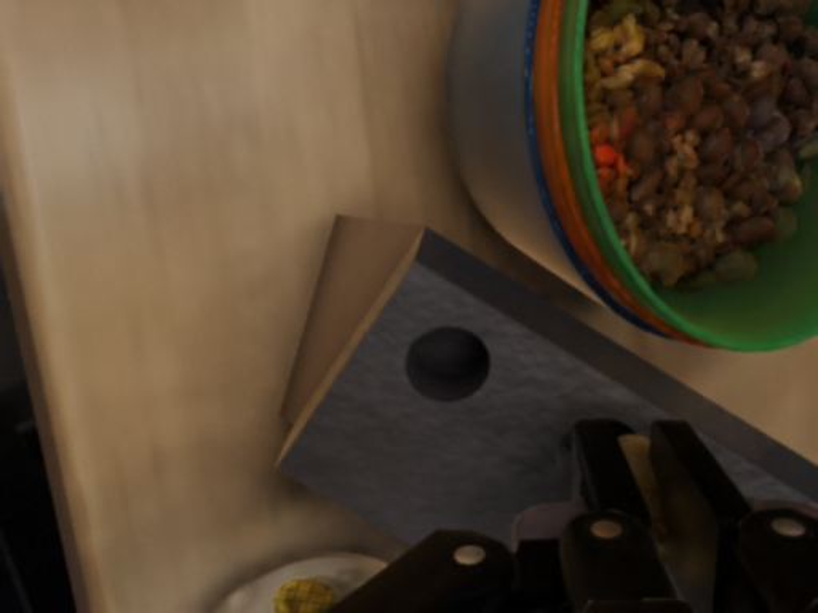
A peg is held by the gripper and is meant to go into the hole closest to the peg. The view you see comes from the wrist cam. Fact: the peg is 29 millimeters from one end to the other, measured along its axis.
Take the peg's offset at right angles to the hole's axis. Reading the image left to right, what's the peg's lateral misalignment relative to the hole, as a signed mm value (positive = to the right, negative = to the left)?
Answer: +5.5 mm
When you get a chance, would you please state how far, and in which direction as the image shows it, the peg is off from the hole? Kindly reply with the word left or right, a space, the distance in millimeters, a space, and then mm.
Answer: right 5.5 mm
